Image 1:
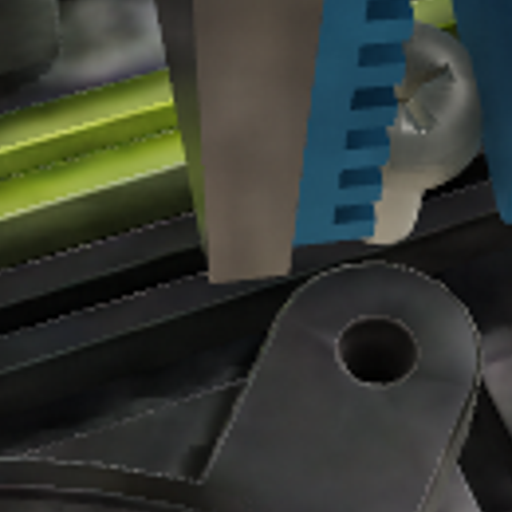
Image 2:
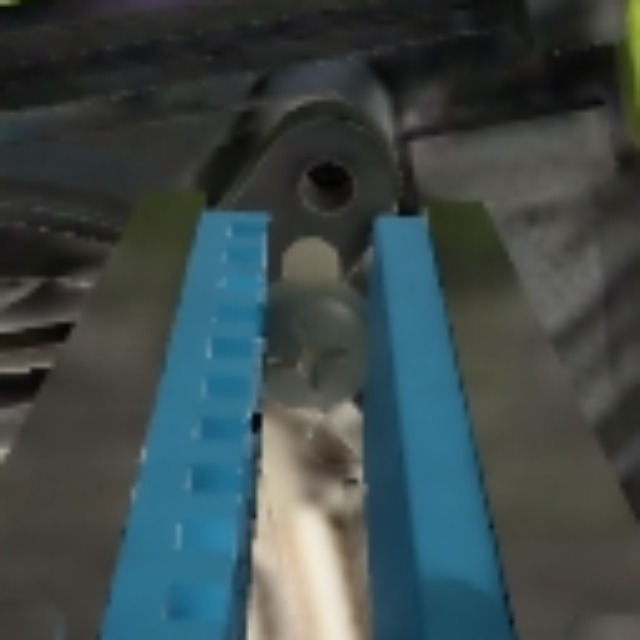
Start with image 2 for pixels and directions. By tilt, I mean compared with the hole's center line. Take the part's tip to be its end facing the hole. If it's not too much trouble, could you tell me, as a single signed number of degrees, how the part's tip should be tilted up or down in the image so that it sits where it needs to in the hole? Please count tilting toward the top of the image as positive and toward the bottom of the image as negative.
-4°
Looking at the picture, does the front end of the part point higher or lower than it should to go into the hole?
higher
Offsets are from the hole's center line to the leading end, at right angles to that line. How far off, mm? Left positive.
1 mm
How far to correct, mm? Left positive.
-1 mm
